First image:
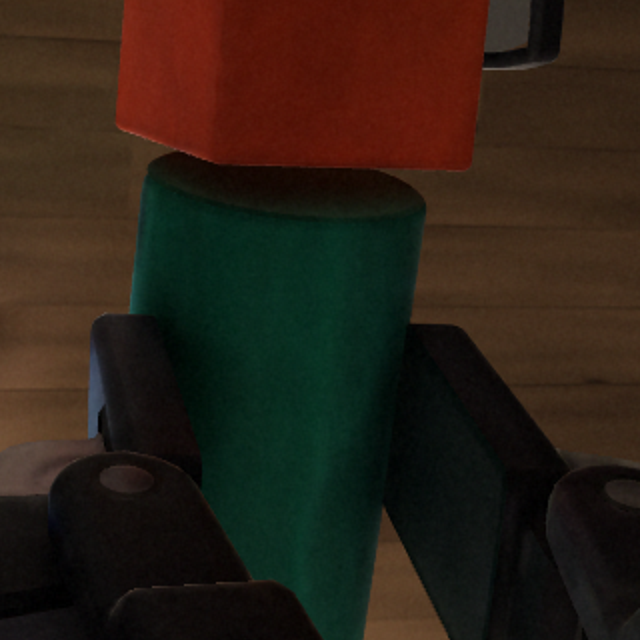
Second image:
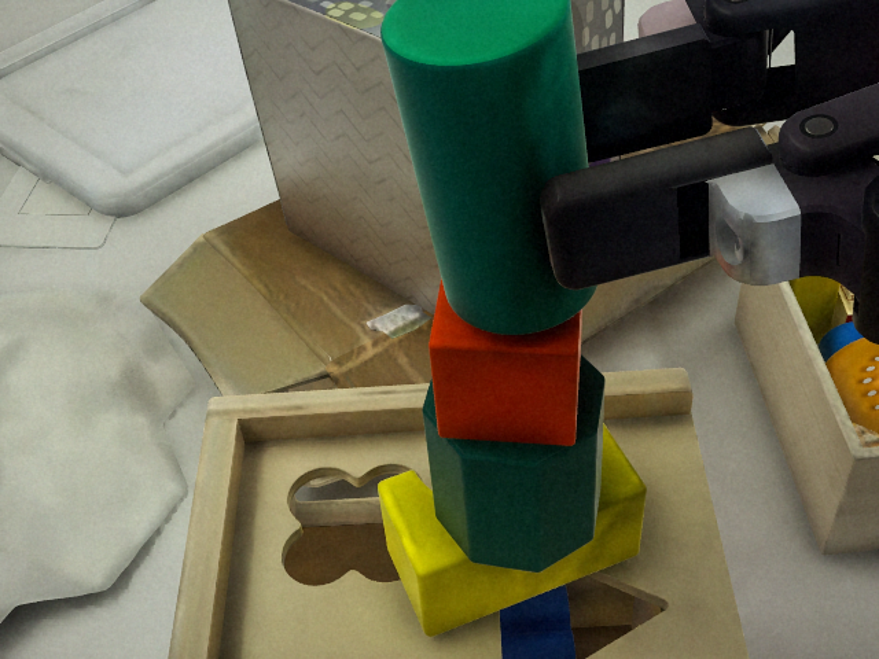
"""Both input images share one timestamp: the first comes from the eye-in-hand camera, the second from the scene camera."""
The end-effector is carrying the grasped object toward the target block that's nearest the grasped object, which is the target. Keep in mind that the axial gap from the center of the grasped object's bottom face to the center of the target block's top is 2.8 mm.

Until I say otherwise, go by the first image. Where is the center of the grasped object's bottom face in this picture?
(283, 178)

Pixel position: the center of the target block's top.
(282, 150)

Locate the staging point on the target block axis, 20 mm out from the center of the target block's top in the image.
(266, 326)

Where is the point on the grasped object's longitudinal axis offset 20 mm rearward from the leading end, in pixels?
(262, 349)

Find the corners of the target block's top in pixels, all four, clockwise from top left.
(111, 130), (341, 139), (474, 173), (209, 165)

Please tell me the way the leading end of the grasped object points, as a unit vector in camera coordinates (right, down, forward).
[0.07, -0.97, -0.25]

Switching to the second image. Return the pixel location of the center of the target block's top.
(508, 293)

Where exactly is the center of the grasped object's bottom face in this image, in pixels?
(522, 280)

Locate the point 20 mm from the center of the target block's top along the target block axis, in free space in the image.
(507, 215)

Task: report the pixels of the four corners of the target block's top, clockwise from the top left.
(446, 241), (584, 246), (579, 351), (427, 344)

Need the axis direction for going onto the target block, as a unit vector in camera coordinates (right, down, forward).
[0.06, 0.70, 0.71]

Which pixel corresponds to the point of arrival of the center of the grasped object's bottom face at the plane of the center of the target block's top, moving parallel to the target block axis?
(522, 291)

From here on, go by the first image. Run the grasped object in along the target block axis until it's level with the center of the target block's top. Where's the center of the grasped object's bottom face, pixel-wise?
(286, 153)

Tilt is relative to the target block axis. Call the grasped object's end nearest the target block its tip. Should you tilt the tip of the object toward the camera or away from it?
away

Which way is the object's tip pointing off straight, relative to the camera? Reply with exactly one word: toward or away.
toward

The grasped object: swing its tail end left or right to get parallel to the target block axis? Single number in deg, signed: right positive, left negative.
2

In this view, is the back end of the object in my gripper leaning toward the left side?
Yes

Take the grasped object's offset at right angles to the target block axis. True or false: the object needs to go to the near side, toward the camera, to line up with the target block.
False

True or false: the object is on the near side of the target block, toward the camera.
True

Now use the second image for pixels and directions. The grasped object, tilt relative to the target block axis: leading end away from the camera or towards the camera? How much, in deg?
1° away
